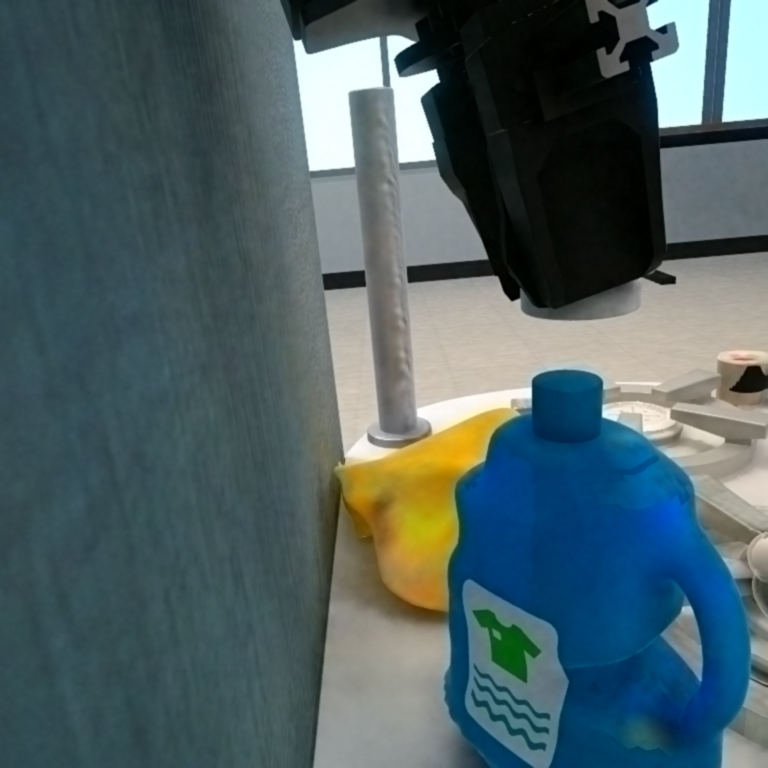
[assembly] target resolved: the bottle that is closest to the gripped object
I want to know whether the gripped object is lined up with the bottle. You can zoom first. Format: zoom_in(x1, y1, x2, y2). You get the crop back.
zoom_in(500, 260, 710, 470)
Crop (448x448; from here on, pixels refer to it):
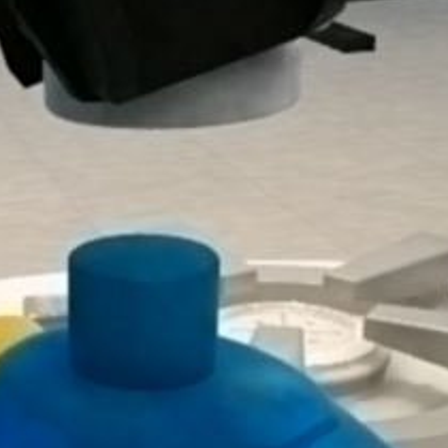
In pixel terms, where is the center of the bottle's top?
[142, 254]
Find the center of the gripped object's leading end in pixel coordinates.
[169, 101]
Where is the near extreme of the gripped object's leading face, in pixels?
[170, 131]
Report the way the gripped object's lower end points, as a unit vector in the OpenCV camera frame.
[0.10, 0.95, 0.31]
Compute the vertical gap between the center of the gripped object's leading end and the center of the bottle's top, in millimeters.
16.0 mm
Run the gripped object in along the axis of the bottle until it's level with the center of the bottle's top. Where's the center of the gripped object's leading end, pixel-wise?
[168, 252]
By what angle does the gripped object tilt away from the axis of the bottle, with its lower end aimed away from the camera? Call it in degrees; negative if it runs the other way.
+0.1
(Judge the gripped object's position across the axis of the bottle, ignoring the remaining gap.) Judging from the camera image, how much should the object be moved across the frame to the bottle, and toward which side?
2.6 mm toward the left
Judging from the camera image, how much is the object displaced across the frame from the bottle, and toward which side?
2.6 mm toward the right
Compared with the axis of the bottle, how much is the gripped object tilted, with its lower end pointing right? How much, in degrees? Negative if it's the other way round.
+0.8
